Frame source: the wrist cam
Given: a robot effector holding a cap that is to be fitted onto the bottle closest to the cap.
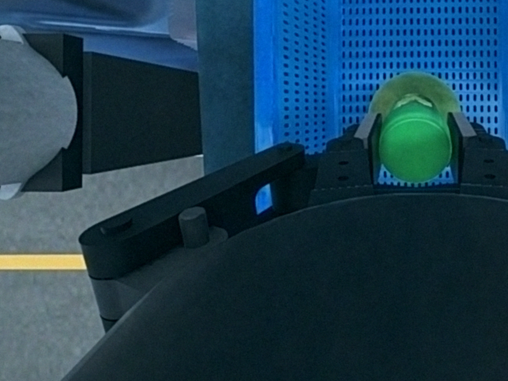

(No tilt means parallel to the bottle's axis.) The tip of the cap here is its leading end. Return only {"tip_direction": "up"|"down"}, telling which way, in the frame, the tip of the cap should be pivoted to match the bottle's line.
{"tip_direction": "down"}
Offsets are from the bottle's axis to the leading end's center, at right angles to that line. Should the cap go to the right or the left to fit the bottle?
It should go to the left.
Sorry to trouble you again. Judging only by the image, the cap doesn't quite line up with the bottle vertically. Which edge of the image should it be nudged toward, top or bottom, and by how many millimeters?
Top, 7.2 mm
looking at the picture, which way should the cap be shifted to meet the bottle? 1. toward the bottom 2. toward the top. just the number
2
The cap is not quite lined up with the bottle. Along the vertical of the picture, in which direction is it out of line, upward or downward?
Downward
